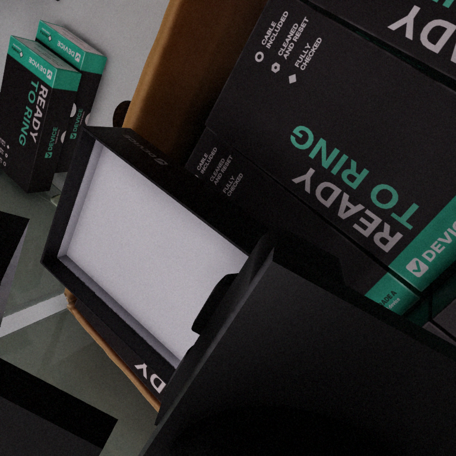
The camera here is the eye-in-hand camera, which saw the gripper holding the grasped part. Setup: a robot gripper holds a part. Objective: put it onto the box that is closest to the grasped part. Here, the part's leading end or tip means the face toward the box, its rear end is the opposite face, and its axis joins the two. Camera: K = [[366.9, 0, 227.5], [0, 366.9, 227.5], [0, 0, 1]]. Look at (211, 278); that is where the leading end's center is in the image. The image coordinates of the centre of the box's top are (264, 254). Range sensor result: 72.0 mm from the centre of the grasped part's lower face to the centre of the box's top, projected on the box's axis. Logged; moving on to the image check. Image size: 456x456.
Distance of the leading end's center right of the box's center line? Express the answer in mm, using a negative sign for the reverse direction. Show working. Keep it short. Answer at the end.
Leading end at (211, 278), box at (264, 254)
Gap along the axis ≈ 72.0 mm
Pushed straight on, it lands at (259, 249)
Its miss has a component of 5.1 px left
Scale that way ≈ 1.19 px/mm
Offset = 5.1 / 1.19 = 4.3 mm
Answer: -4.3

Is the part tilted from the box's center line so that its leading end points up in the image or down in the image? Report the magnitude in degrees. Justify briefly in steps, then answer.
Leading end at (211, 278)
30 mm back along its center line: (183, 296)
If it were straight, that would be at (182, 296)
The difference has a component of 0.1 px down in the image
At about 1.7 px/mm, that's 0.1 / 1.7 = 0.1 mm
Its rear end leans asin(0.1 / 30) = 0° that way
Answer: 0 degrees

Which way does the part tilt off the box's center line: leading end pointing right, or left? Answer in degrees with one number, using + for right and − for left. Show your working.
Leading end at (211, 278)
30 mm back along its center line: (183, 296)
If it were straight, that would be at (182, 296)
The difference has a component of 1.3 px right
At about 1.54 px/mm, that's 1.3 / 1.54 = 0.8 mm
Its rear end leans asin(0.8 / 30) = 2° that way, so its leading end points left
Answer: -2

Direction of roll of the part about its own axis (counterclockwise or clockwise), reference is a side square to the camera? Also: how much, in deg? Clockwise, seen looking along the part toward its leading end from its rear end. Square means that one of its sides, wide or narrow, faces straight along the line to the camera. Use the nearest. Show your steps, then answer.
Across its leading end, its midline runs from (106, 192) to (343, 387)
Square to the camera, that would run from (131, 151) to (297, 416)
So it's rolled about 22° counterclockwise
Answer: counterclockwise, 22 degrees

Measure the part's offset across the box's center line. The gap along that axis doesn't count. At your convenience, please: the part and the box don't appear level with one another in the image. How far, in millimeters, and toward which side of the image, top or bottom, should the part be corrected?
Toward the bottom, 3.3 mm

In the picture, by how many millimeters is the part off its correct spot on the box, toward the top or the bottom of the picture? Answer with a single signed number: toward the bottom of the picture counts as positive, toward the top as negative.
-3.3 mm

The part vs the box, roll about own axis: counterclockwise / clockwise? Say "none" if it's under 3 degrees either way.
counterclockwise

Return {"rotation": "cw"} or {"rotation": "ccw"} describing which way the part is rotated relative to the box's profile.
{"rotation": "ccw"}
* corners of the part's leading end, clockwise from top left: (130, 127), (402, 325), (295, 437), (85, 248)
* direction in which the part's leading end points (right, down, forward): [0.46, -0.20, 0.87]
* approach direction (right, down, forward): [0.48, -0.20, 0.85]
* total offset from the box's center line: 5.4 mm
